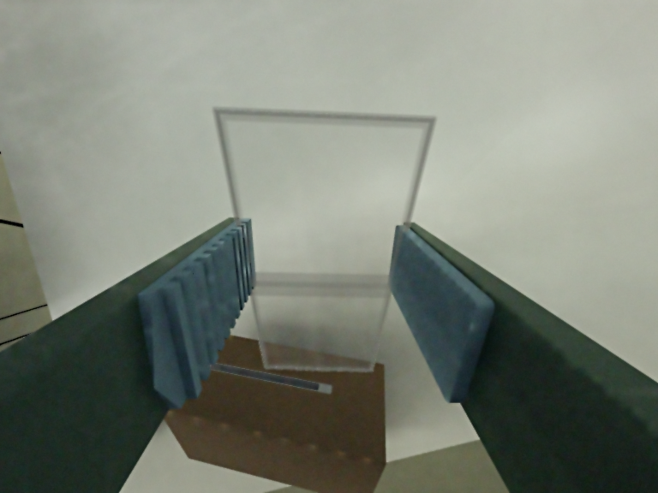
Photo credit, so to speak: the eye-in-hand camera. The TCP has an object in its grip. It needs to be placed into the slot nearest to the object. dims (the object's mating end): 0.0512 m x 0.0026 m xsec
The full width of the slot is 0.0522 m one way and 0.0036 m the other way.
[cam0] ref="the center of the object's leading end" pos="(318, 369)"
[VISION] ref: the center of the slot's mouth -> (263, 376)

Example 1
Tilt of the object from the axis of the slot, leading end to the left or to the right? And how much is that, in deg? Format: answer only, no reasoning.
1° right
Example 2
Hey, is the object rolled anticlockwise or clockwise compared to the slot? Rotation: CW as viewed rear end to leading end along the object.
anticlockwise
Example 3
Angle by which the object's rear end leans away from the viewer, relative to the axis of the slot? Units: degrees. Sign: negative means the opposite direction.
-2
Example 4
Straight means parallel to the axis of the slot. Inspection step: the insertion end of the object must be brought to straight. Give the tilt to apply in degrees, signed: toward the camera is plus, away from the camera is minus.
2°
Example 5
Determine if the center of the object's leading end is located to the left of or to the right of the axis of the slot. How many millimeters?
25.5 mm right
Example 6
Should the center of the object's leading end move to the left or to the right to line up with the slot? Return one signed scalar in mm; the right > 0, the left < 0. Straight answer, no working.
-25.5
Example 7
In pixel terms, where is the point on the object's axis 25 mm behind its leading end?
(319, 336)
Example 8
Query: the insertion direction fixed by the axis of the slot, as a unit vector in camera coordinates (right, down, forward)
[-0.05, 0.85, 0.52]
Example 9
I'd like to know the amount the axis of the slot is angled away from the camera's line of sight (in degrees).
32
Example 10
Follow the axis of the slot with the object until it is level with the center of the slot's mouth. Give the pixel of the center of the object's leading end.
(318, 371)
